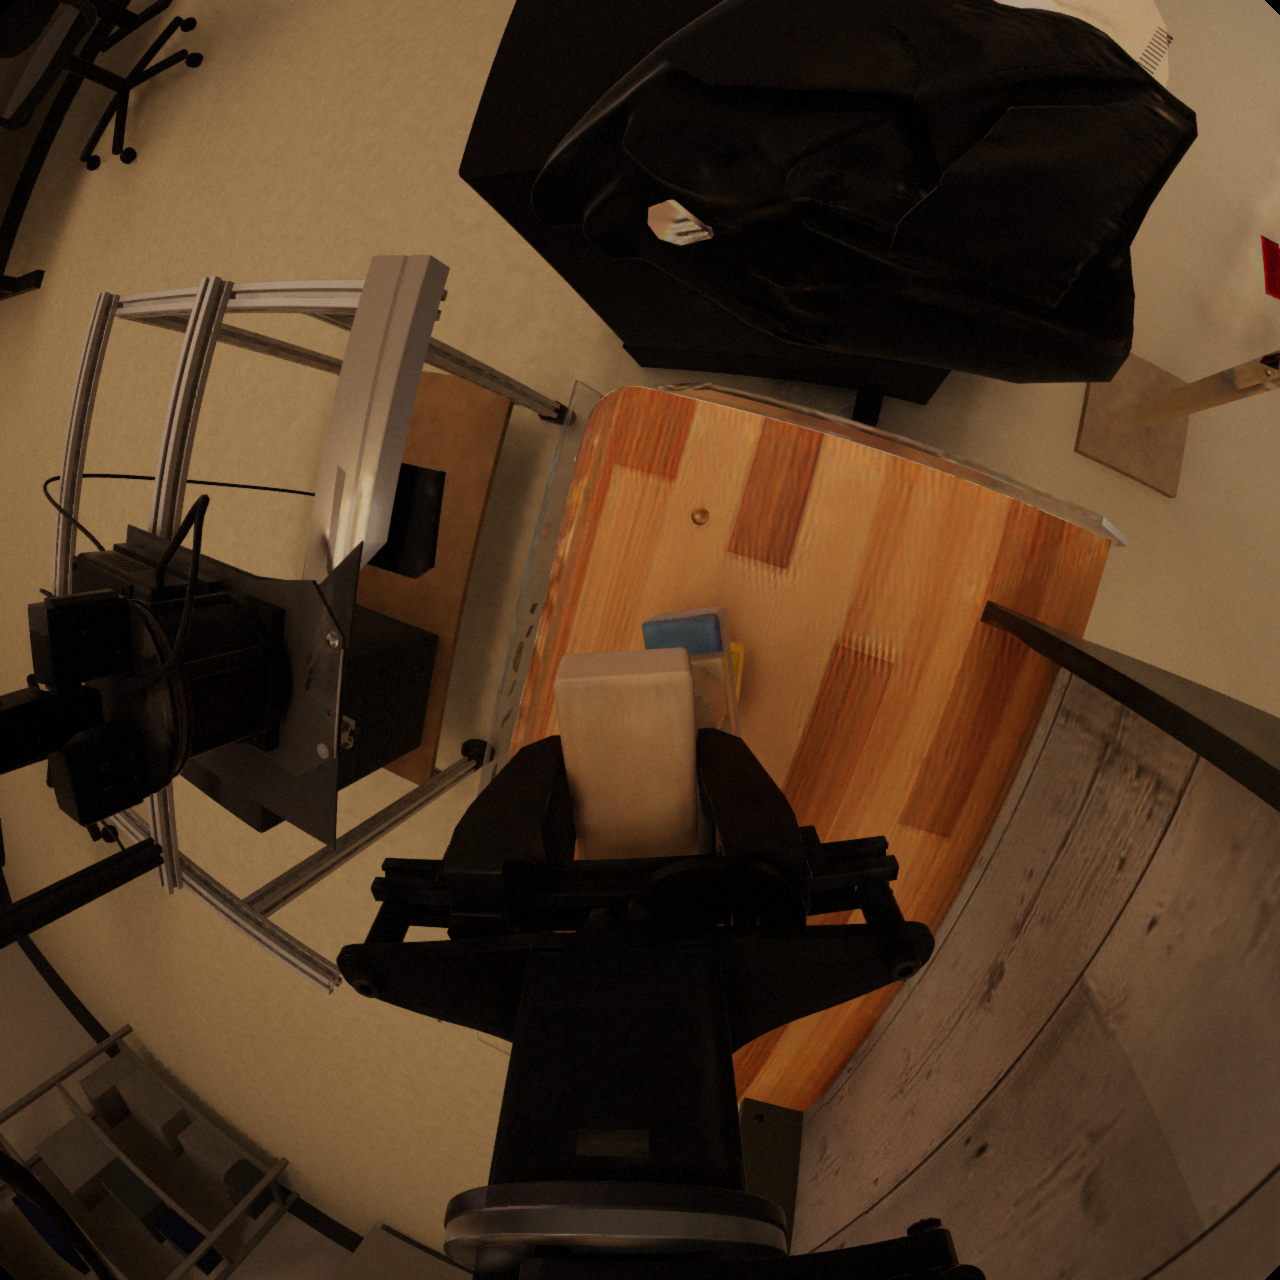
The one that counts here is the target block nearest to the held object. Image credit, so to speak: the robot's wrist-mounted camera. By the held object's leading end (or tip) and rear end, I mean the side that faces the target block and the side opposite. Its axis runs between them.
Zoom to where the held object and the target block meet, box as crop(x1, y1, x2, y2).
crop(370, 530, 780, 940)
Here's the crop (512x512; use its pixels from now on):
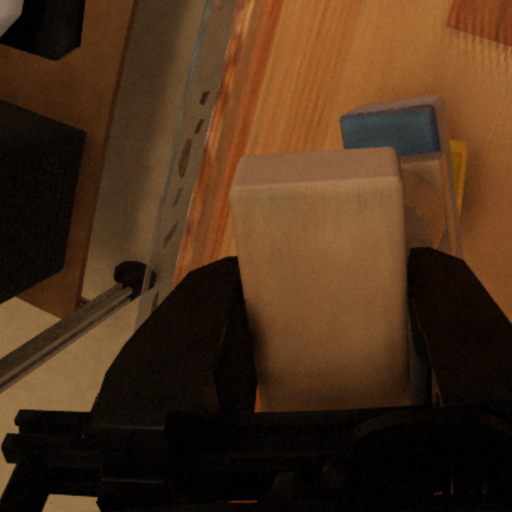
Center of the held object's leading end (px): (330, 292)
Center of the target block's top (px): (373, 246)
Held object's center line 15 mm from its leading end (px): (329, 337)
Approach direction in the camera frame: [0.24, -0.15, 0.96]
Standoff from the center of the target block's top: 40.4 mm
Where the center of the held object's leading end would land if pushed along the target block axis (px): (371, 236)
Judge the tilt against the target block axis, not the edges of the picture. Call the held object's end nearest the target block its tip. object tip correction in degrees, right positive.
14
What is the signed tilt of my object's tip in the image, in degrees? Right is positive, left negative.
-14°
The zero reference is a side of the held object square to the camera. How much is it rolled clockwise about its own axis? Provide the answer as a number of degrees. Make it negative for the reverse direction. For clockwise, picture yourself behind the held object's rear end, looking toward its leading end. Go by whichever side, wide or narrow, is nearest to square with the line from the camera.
-5
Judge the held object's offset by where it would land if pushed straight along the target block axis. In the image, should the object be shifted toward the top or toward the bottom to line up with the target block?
Toward the bottom
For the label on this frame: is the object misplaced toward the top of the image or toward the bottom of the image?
Top
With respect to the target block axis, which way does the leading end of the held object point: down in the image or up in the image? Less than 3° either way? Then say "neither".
Up
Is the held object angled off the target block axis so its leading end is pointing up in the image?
Yes
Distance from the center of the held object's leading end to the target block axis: 2.7 mm
